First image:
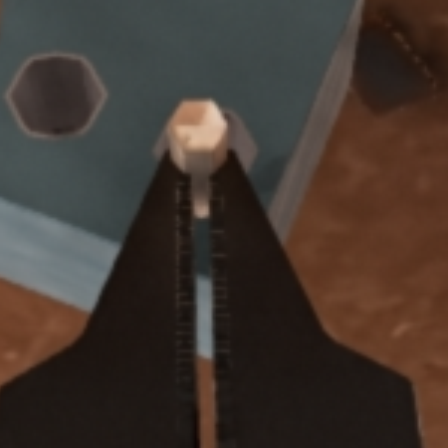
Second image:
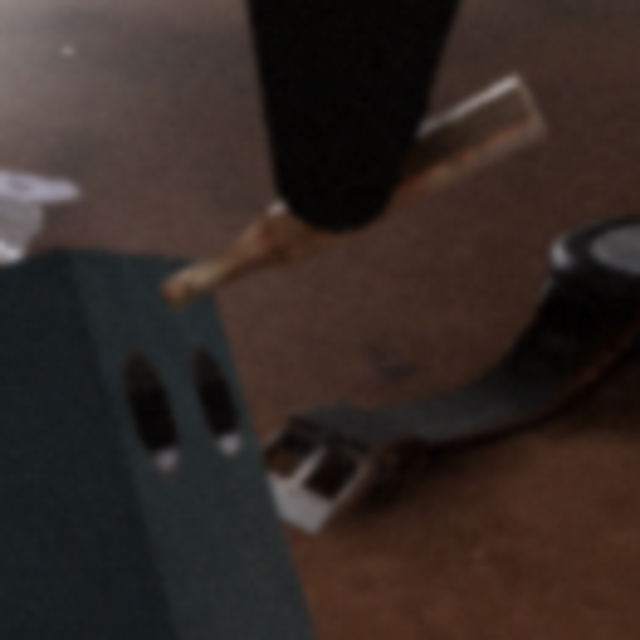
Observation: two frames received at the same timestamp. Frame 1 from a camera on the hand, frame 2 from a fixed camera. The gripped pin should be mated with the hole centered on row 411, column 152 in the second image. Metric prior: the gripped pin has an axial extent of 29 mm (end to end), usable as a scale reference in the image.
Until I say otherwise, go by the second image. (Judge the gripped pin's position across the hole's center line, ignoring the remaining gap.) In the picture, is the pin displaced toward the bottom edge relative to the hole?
No

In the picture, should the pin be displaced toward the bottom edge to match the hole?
Yes

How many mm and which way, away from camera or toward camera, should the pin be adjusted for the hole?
2 mm away from the camera.

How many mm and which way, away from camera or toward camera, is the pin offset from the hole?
2 mm toward the camera.

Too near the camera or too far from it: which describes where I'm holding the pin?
Too near the camera.

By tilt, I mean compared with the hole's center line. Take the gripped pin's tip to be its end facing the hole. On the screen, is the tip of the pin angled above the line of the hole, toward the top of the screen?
No

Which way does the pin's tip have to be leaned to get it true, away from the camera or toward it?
Toward

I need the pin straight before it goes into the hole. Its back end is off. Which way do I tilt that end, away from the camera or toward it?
Away from the camera.

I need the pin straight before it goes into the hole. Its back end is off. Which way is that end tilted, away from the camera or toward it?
Toward the camera.
